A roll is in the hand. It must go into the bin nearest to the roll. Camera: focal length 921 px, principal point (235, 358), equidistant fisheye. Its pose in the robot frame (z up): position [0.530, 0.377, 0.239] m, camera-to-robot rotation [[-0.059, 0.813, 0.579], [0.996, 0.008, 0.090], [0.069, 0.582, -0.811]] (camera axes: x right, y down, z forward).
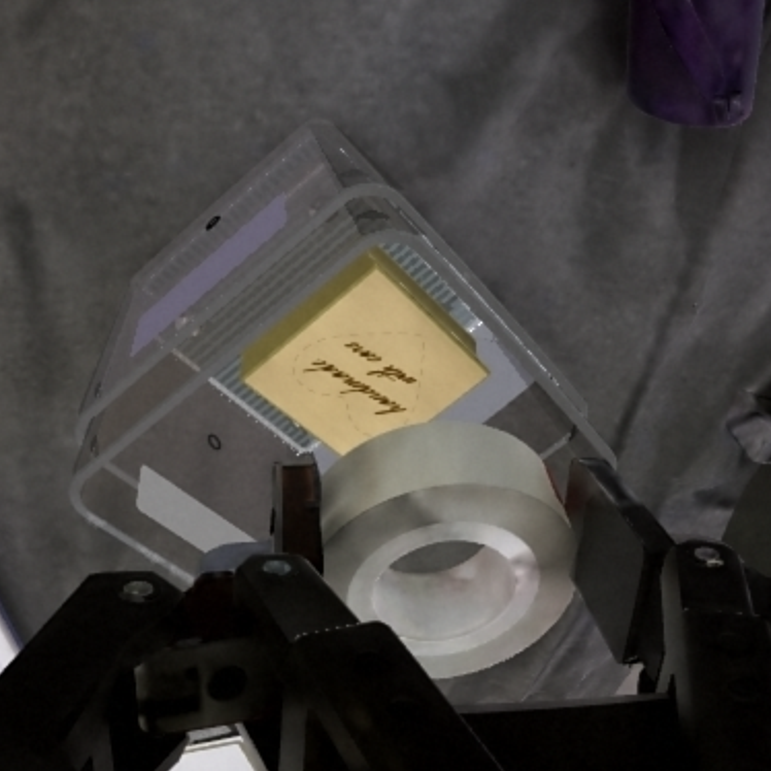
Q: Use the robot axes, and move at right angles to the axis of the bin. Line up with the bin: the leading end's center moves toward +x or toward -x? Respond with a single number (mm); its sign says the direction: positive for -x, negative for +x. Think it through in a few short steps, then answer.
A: Move to the right ≈ -12.9 mm, along [-0.35, 0.94, 0.00]
Move further from the camera ≈ 9.7 mm, along [0.94, 0.35, 0.00]
x: -12.9 × -0.35 + 9.7 × 0.94 = 13.6 mm
=> -13.6
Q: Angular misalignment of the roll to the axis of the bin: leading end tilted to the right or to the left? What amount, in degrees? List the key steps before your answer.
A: Leading end at (430, 525)
10 mm back along its center line: (437, 559)
If it were straight, that would be at (441, 561)
The difference has a component of 3.3 px to the left
At about 5.11 px/mm, that's 3.3 / 5.11 = 0.6 mm
Its back end leans asin(0.6 / 10) = 3° that way, so its leading end points to the right
=> Right, 3°
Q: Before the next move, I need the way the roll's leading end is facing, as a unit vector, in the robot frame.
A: [0.06, 0.09, -0.99]
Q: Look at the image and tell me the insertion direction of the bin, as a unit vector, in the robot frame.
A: [0.00, 0.00, -1.00]
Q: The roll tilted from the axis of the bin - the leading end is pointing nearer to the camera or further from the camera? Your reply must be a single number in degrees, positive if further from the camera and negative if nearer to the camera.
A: +5
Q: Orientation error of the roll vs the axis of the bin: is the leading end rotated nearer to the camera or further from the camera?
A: Further
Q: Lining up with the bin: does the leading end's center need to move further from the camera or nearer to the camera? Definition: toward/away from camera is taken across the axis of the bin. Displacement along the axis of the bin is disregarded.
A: Further
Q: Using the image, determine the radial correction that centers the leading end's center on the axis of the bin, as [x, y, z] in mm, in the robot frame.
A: [13.7, -8.7, 0.0]
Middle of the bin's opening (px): (358, 487)
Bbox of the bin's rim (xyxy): [65, 227, 618, 658]
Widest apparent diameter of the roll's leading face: 261 px
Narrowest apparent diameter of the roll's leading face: 189 px
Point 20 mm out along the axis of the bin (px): (373, 551)
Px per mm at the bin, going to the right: 4.3
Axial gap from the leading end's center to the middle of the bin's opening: 25.9 mm
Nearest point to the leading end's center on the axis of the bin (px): (378, 571)
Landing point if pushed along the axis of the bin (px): (404, 442)
